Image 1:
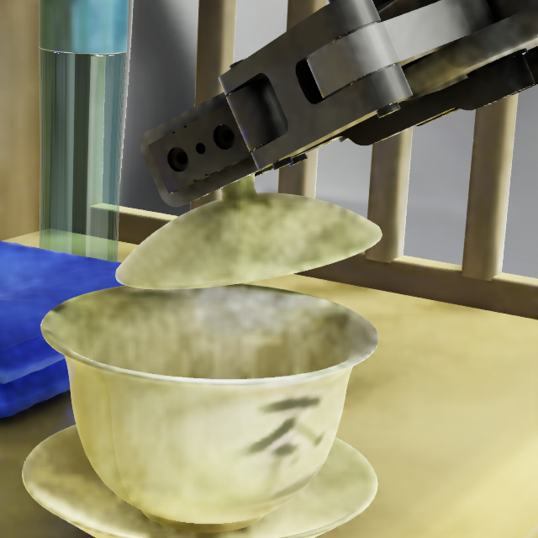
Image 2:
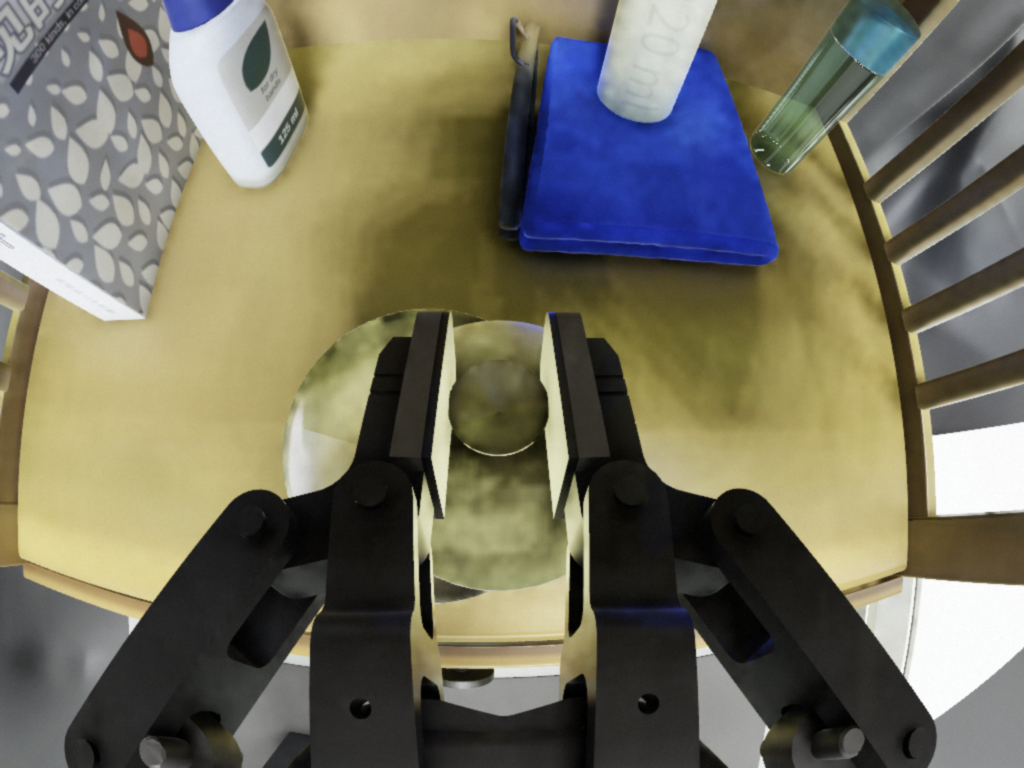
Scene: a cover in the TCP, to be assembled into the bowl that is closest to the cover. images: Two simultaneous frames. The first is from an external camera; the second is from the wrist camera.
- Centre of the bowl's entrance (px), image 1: (209,327)
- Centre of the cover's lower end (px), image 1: (248,254)
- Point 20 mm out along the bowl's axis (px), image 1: (212,254)
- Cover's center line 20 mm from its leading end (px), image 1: (237,184)
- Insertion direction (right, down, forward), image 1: [-0.05, 0.97, 0.24]
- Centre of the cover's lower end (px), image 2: (499,445)
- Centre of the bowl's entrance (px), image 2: (422,453)
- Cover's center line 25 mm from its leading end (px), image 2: (498,411)
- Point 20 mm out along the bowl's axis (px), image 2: (414,447)
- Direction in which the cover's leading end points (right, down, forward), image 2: [-0.02, 0.41, 0.91]
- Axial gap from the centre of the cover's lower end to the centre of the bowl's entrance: 15.9 mm
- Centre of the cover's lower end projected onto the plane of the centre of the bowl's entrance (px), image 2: (495,450)
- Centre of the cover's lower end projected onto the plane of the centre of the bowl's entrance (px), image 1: (246,309)
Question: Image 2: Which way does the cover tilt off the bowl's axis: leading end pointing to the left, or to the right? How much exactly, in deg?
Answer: Right, 4°
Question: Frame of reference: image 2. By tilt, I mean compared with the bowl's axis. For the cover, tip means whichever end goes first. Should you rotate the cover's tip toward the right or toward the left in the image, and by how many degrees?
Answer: Toward the left, 4°
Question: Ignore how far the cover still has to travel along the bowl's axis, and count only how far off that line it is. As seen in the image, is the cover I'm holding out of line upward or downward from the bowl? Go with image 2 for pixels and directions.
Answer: upward
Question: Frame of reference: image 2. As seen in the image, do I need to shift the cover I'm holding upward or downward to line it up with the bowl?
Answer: downward
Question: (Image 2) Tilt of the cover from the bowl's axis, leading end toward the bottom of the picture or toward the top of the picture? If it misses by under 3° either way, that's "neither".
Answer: Down
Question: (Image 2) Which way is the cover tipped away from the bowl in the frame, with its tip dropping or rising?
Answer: dropping
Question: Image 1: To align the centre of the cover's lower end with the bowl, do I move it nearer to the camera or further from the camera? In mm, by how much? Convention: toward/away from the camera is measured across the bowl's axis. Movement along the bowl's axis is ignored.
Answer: Nearer, 19.2 mm
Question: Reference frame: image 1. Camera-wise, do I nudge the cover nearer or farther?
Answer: nearer
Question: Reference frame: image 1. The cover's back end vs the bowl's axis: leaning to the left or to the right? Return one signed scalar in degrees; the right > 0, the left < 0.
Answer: -12
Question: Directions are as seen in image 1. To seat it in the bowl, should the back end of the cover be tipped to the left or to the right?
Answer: right
